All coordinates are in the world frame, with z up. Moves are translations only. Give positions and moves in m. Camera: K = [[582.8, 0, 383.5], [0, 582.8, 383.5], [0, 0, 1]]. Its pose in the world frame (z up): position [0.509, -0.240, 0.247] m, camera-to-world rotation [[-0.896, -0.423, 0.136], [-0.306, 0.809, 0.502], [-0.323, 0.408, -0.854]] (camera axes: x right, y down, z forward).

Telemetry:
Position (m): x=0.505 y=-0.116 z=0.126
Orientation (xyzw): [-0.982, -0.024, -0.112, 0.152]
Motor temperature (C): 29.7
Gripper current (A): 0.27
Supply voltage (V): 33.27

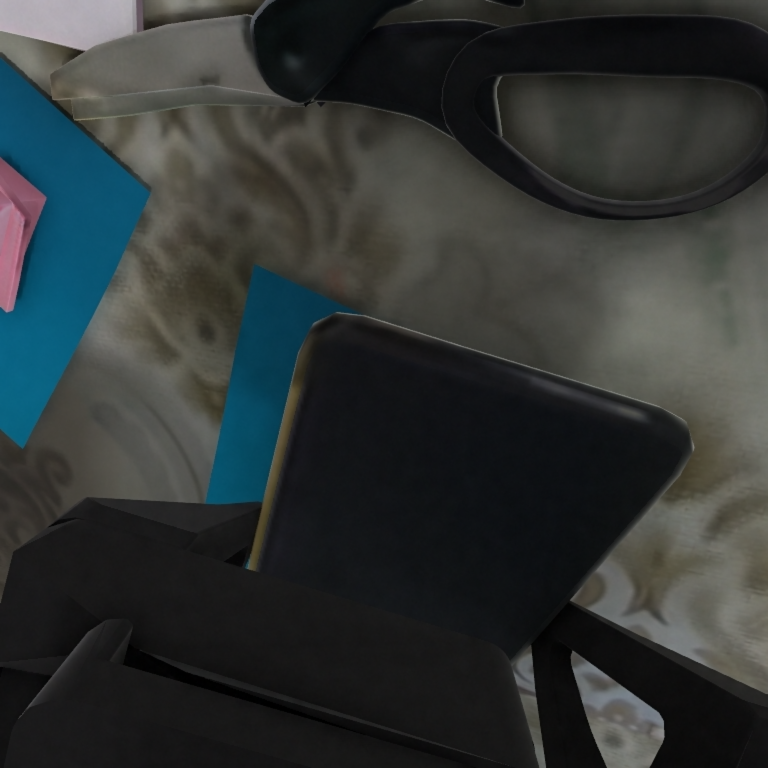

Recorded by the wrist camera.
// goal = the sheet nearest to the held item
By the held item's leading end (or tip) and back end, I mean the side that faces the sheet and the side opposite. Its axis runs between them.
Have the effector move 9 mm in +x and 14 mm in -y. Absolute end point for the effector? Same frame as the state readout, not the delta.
x=0.514 y=-0.130 z=0.126
